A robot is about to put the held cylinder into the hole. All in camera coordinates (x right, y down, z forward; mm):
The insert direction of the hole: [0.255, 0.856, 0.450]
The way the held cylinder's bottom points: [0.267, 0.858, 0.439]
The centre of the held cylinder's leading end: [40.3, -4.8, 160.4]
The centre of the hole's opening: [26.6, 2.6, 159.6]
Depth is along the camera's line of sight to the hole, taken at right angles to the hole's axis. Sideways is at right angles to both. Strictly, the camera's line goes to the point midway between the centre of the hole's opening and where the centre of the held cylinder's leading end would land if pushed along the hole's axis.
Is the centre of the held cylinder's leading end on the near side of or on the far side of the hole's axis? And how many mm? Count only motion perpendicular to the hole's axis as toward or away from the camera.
Far side, 6 mm
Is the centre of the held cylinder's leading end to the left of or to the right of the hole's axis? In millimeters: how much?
Right, 14 mm
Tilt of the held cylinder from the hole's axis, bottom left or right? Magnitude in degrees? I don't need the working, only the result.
Right, 1°
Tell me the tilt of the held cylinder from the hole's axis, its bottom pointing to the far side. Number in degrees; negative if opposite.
-1
